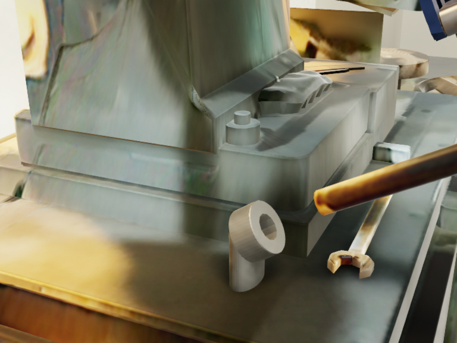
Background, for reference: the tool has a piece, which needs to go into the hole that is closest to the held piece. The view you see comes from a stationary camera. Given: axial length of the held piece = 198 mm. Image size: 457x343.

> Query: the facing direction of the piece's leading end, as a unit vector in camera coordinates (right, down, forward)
[-0.80, 0.31, 0.51]
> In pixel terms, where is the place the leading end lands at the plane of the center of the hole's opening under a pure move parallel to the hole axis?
[267, 226]
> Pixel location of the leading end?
[320, 202]
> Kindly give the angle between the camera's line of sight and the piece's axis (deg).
66°
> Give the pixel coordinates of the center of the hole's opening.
[268, 226]
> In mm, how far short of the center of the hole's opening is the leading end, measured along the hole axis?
33.2 mm
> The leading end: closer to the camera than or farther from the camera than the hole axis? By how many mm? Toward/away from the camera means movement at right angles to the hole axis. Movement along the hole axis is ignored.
Closer, 0.4 mm
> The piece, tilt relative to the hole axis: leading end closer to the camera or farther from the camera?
Closer
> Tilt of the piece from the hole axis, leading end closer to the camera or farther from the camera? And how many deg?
Closer, 2°
